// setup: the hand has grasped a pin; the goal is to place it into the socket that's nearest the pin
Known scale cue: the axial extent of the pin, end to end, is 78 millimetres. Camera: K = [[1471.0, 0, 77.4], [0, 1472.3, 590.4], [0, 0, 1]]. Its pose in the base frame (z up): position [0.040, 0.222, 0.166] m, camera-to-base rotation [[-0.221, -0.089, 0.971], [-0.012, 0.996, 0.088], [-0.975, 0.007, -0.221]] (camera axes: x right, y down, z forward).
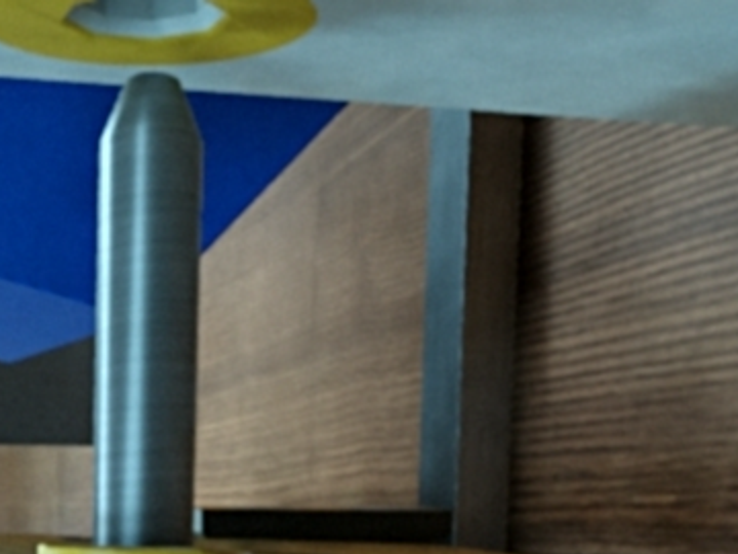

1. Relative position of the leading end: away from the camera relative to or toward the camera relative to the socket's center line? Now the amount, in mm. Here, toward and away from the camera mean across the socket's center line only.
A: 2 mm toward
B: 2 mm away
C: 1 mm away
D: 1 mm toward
B
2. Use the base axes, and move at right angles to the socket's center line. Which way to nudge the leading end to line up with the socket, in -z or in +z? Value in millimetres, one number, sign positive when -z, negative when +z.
-1
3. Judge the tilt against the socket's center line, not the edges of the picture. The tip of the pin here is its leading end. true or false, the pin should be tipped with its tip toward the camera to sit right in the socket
true
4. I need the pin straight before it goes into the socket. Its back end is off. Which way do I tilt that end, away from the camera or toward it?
Away from the camera.
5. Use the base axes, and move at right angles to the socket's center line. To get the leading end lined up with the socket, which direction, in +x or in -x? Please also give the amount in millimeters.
-x, 2 mm
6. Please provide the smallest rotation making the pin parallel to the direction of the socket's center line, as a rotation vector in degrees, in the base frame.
[-1, 0, -2]
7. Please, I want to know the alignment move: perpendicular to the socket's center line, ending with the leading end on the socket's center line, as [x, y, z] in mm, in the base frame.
[-1.7, 0.0, 1.2]
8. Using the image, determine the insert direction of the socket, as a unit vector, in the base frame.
[0.00, -1.00, 0.00]
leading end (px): (153, 77)
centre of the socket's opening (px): (144, 21)
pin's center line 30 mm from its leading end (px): (144, 466)
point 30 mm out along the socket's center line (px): (138, 419)
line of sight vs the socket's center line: 73.9°
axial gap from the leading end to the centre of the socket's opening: 4 mm
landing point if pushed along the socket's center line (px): (154, 28)
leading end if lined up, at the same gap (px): (143, 71)
